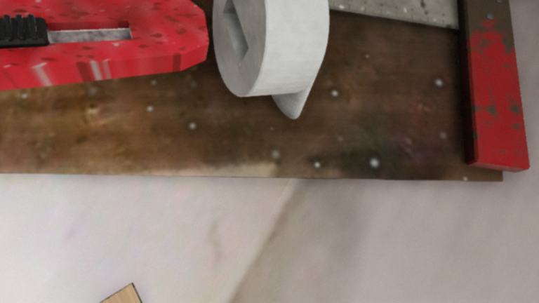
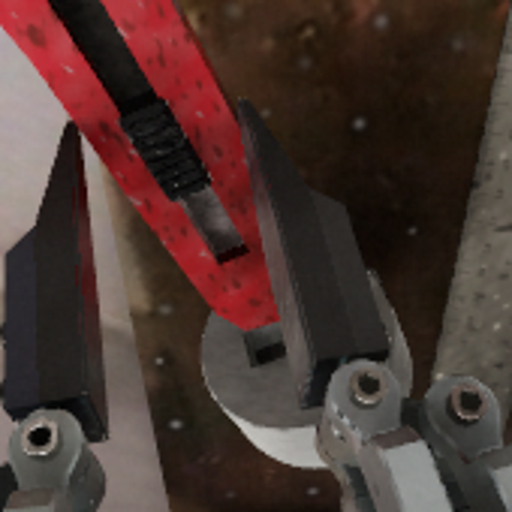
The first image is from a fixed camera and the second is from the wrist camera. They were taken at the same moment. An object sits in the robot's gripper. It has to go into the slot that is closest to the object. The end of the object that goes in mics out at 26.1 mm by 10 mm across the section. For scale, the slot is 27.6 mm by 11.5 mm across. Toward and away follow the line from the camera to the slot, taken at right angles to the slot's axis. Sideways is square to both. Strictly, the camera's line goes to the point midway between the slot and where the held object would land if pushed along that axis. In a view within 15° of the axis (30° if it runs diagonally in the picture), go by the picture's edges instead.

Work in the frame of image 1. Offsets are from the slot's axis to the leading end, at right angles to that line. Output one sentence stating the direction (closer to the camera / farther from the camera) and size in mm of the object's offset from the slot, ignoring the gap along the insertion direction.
The object is 1.7 mm farther from the camera.
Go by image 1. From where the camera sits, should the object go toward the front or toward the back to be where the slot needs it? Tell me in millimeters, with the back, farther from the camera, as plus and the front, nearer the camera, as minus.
-1.7 mm
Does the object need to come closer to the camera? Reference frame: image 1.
Yes.
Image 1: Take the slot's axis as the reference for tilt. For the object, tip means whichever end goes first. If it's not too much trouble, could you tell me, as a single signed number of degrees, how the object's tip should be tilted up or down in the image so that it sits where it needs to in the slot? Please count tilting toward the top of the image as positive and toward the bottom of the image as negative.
-4°
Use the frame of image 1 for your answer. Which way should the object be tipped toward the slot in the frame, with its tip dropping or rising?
dropping
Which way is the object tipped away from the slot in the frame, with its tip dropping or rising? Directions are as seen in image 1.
rising
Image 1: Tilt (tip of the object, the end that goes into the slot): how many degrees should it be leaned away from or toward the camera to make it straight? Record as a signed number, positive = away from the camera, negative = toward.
3°
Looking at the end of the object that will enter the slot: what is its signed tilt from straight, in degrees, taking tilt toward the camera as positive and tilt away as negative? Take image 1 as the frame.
3°
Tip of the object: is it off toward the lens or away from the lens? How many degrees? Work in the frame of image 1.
Toward the lens, 3°
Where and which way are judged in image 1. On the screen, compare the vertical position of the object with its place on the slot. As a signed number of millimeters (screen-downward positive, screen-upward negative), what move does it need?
-0.8 mm
